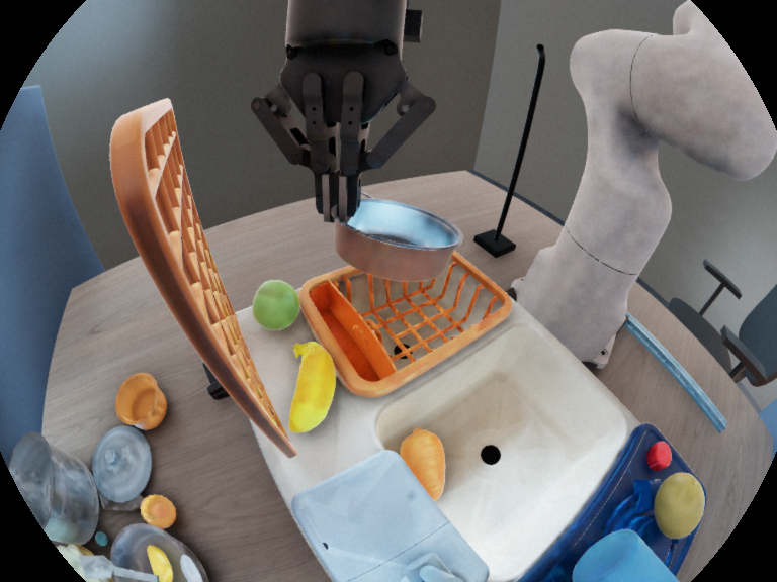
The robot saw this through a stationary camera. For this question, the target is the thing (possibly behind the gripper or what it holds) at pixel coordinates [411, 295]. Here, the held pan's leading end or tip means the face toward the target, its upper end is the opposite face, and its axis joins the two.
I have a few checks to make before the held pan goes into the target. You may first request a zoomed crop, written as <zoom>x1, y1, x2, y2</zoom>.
<zoom>170, 120, 610, 560</zoom>
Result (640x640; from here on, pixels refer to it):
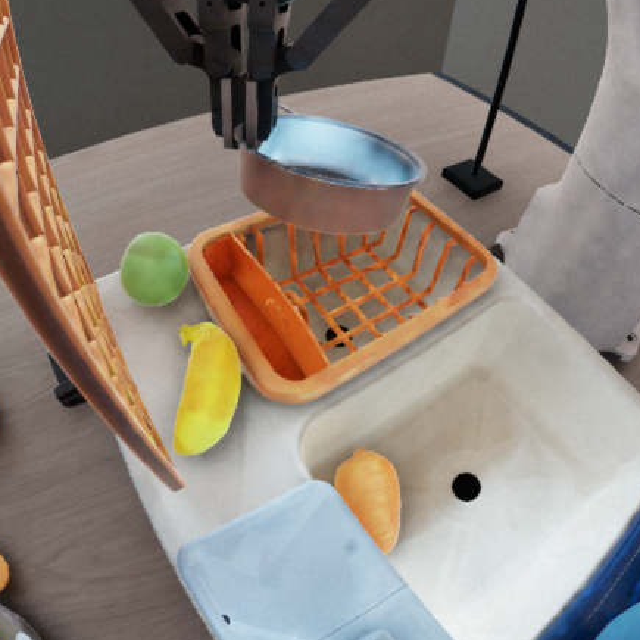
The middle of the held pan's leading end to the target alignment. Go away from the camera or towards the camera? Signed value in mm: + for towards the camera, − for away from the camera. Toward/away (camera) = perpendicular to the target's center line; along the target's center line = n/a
13.3
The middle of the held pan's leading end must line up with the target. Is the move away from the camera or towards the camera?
towards
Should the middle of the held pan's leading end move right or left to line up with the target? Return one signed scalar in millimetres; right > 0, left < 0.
20.4
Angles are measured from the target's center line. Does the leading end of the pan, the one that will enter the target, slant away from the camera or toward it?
toward
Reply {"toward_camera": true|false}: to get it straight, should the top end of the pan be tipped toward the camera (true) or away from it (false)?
{"toward_camera": true}
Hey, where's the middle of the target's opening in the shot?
[350, 255]
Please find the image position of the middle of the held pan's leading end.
[320, 194]
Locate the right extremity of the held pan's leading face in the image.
[397, 213]
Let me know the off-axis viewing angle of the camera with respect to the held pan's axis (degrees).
66 degrees
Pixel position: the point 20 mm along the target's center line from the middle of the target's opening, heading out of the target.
[355, 228]
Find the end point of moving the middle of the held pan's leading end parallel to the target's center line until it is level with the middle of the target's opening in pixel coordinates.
[317, 235]
